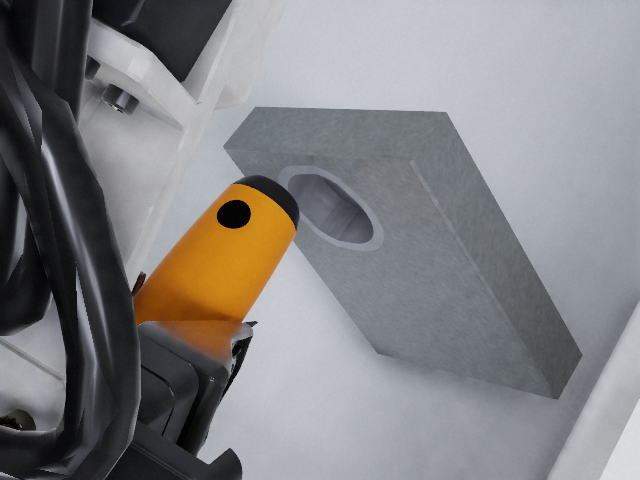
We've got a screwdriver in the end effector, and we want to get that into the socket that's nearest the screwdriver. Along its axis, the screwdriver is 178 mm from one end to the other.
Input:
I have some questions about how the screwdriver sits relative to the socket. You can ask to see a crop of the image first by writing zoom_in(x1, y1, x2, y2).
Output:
zoom_in(110, 30, 450, 370)
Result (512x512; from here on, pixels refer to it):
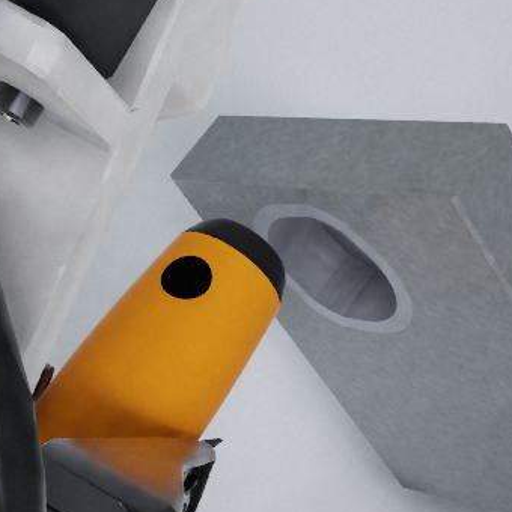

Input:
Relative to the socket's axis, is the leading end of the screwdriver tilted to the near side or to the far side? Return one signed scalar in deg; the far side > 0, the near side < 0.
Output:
0
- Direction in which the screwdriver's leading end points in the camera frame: [0.52, -0.75, 0.41]
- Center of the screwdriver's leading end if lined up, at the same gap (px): [300, 313]
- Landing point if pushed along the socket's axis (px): [279, 206]

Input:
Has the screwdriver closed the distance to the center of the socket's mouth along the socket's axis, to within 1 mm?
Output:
No
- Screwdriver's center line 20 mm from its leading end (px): [183, 332]
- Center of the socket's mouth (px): [331, 270]
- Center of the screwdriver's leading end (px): [245, 249]
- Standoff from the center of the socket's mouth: 1.09 cm

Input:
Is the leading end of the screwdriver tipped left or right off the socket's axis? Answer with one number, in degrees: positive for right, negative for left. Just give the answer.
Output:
-1

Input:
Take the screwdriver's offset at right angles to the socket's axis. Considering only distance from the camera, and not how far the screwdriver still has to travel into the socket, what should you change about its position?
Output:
Move it farther from the camera
